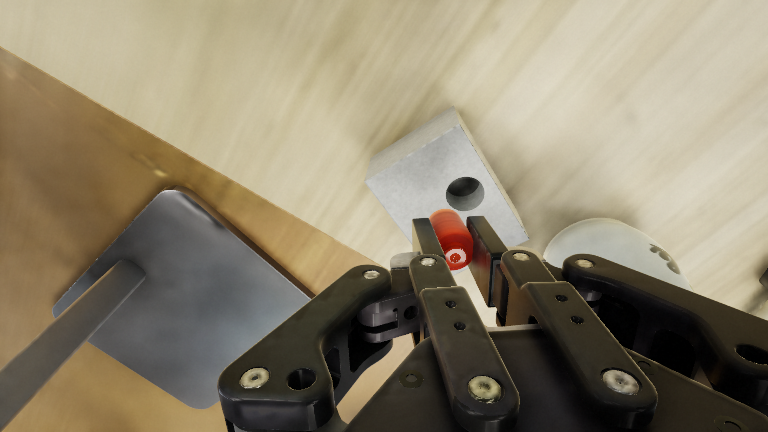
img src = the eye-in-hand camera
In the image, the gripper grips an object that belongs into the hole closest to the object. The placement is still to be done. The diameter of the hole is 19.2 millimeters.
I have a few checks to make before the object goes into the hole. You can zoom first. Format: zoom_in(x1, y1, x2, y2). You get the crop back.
zoom_in(360, 110, 520, 270)
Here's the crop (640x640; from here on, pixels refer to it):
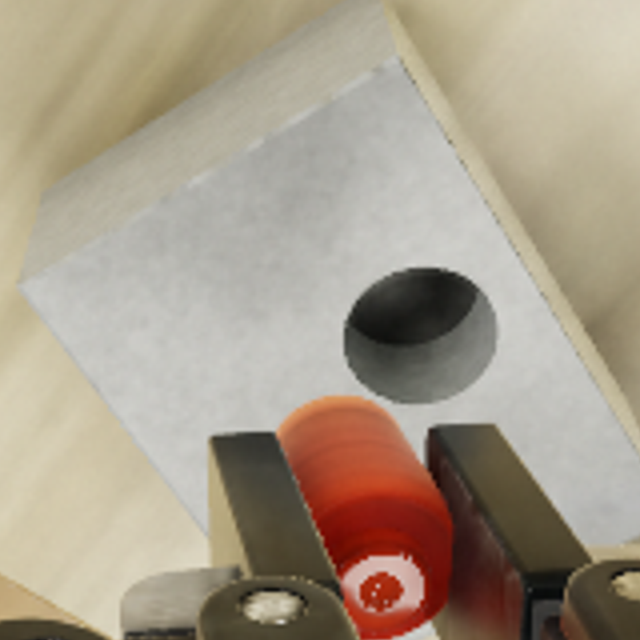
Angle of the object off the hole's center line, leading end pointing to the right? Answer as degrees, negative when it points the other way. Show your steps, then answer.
Leading end at (335, 454)
20 mm back along its center line: (366, 548)
If it were straight, that would be at (346, 551)
The difference has a component of 19.9 px to the right
At about 9.79 px/mm, that's 19.9 / 9.79 = 2.0 mm
Its rear end leans asin(2.0 / 20) = 6° that way, so its leading end points to the left
Final answer: -6
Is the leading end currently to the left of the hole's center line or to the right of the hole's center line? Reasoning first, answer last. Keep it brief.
Leading end at (335, 454), hole at (420, 337)
Gap along the axis ≈ 23.8 mm
Pushed straight in, it lands at (324, 359)
Its miss has a component of 97.6 px to the left
Scale that way ≈ 8.06 px/mm
Offset = 97.6 / 8.06 = 12.1 mm
Final answer: left
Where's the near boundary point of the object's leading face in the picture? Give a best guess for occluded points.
(324, 393)
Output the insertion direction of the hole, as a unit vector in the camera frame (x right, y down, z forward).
[0.07, -0.49, 0.87]
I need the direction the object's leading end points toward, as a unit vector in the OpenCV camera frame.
[-0.03, -0.47, 0.88]
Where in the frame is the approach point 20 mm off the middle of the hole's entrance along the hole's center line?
(438, 414)
